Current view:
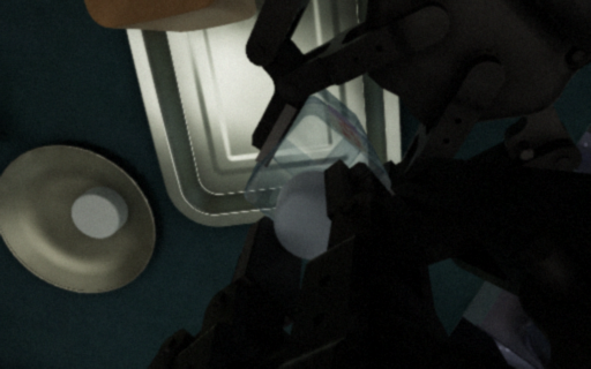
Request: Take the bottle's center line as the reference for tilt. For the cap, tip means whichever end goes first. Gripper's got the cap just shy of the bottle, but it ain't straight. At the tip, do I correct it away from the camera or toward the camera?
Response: Away
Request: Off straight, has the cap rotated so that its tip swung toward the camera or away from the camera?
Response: Toward the camera
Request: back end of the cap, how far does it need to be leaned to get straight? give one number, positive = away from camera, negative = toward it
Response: -3.4°
